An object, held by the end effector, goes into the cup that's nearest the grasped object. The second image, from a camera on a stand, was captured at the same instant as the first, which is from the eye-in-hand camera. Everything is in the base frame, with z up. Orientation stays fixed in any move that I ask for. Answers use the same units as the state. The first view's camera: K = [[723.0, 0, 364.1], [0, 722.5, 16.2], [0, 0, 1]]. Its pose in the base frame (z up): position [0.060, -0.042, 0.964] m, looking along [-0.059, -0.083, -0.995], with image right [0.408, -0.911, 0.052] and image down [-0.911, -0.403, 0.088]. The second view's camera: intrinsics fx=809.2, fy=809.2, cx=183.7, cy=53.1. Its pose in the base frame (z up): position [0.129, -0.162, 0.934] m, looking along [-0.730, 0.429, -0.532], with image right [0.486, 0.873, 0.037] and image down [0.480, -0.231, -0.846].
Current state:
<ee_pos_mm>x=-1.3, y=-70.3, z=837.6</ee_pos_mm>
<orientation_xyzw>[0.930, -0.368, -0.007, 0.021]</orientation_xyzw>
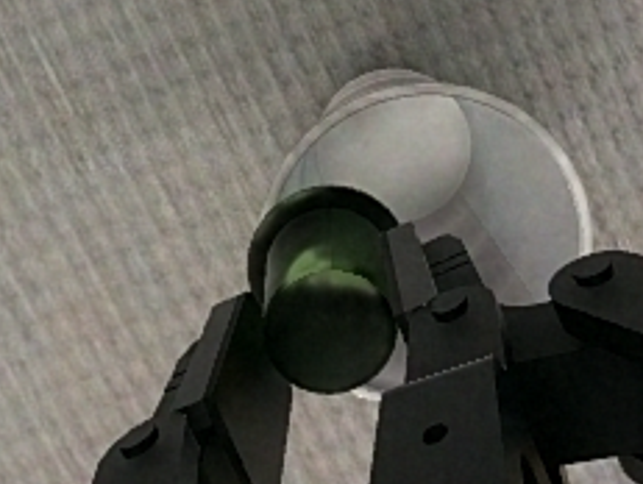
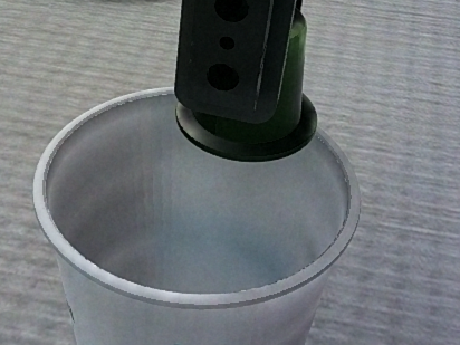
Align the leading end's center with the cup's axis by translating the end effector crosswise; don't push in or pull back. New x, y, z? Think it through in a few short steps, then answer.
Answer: Now at x=-1.3, y=-70.3, z=837.6
Move by x=9.4, y=-19.1, z=0.0
x: -1.3 + 9.4 = 8.1
y: -70.3 - 19.1 = -89.4
z: 837.6 + 0.0 = 837.6
Answer: x=8.1, y=-89.4, z=837.6

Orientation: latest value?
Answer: [0.930, -0.368, -0.007, 0.021]
